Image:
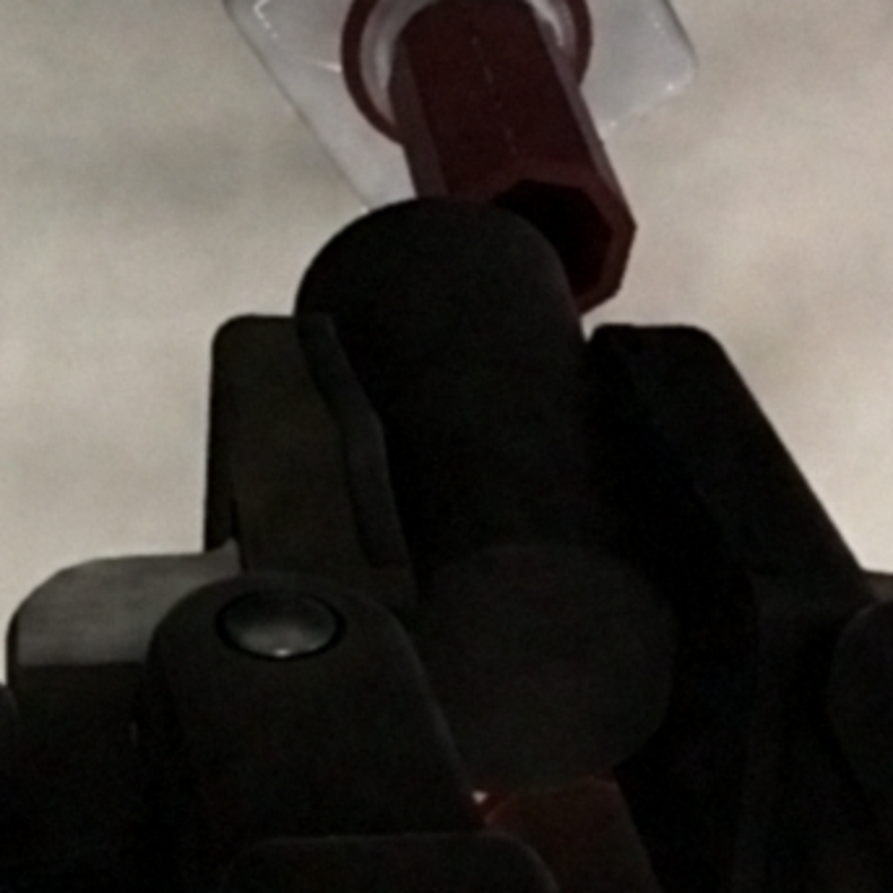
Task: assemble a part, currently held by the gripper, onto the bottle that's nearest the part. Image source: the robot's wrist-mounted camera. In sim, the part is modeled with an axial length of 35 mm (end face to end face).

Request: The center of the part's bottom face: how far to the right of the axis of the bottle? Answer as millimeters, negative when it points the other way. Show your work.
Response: Leading end at (429, 311), bottle at (535, 246)
Gap along the axis ≈ 7.2 mm
Pushed straight on, it lands at (415, 258)
Its miss has a component of 118.5 px left
Scale that way ≈ 16.03 px/mm
Offset = 118.5 / 16.03 = 7.4 mm
Answer: -7.4
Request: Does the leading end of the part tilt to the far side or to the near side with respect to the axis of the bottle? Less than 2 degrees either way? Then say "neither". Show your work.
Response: If it were straight, the part would be seen about 29° from end-on
It's seen about 33° from end-on
Its rear end leans 33 - 29 = 4° to the far side, so its leading end points to the near side
Answer: Near side
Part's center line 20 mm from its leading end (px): (478, 504)
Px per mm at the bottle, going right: 16.1
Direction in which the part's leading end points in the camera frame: [0.02, -0.50, 0.87]
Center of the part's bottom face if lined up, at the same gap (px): (554, 299)
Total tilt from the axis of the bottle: 4 degrees
